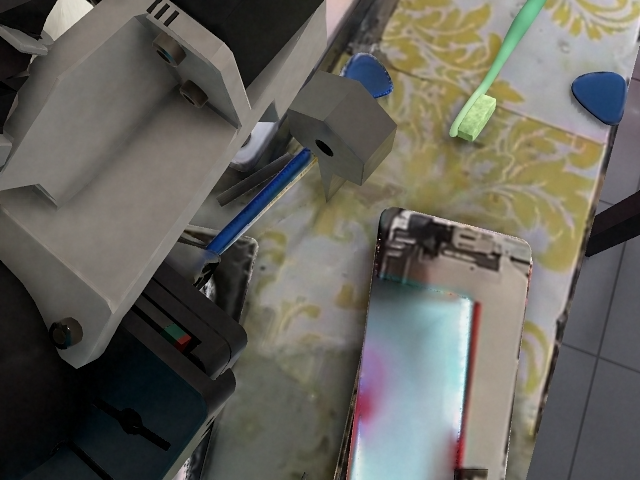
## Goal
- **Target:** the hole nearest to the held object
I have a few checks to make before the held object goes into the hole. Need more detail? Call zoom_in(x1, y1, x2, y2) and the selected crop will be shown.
zoom_in(260, 120, 370, 230)
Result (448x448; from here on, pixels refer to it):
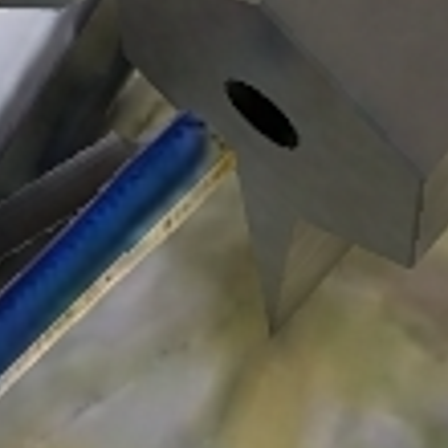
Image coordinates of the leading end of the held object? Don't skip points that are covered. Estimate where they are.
(208, 139)
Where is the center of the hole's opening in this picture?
(262, 114)
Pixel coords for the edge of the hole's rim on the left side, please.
(226, 81)
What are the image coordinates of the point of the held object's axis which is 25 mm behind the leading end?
(41, 303)
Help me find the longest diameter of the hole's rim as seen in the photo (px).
97 px
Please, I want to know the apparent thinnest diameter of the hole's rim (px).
32 px
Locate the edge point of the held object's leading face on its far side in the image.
(201, 147)
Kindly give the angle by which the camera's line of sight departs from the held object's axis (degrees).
73°
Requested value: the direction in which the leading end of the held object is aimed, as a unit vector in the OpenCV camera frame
[0.68, -0.70, 0.20]
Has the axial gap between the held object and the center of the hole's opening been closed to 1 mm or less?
No
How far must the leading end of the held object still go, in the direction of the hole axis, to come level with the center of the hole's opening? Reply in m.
0.0052 m
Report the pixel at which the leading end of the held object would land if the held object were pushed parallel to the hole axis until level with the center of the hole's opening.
(240, 103)
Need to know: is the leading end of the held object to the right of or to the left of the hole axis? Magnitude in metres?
Left, 0.0024 m
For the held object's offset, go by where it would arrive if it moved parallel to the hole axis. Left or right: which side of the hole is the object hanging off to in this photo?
left
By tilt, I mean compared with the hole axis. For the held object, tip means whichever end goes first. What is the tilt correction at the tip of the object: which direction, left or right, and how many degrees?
Left, 3°
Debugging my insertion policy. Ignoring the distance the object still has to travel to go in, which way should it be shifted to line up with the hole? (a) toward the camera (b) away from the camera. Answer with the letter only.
a
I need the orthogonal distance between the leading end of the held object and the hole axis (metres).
0.0032 m
